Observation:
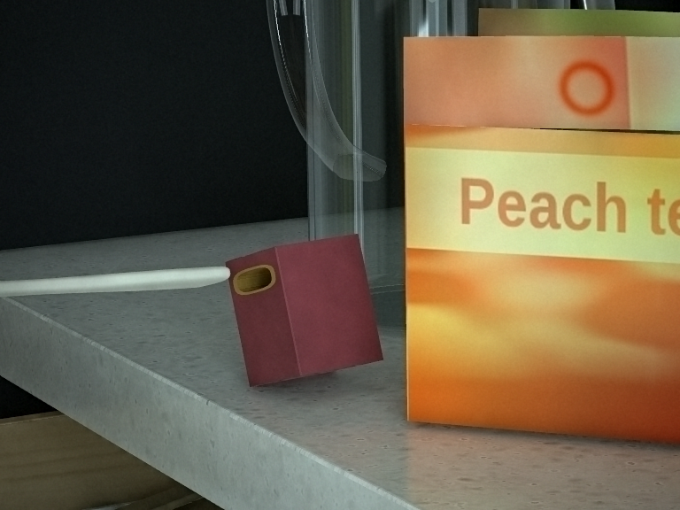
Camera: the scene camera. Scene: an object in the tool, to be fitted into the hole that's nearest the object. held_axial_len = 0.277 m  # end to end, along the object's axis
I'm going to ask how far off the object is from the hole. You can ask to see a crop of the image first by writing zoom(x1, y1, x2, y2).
zoom(50, 80, 350, 380)
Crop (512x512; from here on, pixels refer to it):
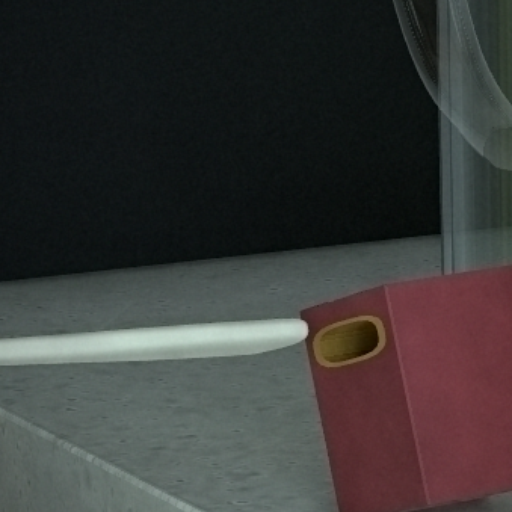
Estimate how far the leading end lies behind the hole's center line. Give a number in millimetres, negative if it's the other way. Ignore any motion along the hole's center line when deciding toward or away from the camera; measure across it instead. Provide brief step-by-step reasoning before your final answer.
Leading end at (279, 336), hole at (348, 341)
Gap along the axis ≈ 18.1 mm
Pushed straight in, it lands at (349, 325)
Its miss has a component of 2.8 px toward the viewer
Scale that way ≈ 2.49 px/mm
Offset = 2.8 / 2.49 = 1.1 mm
Answer: -1.1
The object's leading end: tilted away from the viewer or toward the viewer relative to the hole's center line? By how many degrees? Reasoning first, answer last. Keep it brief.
Leading end at (279, 336)
50 mm back along its center line: (110, 346)
If it were straight, that would be at (78, 368)
The difference has a component of 28.9 px toward the viewer
At about 2.38 px/mm, that's 28.9 / 2.38 = 12.1 mm
Its back end leans asin(12.1 / 50) = 14° that way, so its leading end points away from the viewer
Answer: 14 degrees away
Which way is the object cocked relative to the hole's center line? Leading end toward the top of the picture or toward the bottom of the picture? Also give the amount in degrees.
4 degrees down
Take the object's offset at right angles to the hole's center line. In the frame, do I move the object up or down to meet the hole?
down
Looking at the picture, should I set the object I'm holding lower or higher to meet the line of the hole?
lower
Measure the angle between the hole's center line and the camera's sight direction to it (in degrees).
57
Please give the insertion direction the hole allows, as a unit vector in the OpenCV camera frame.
[0.81, -0.13, 0.57]
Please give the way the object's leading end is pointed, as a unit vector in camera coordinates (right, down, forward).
[0.66, -0.04, 0.75]
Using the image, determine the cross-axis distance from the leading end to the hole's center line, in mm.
3.7
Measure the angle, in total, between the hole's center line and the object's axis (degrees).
15
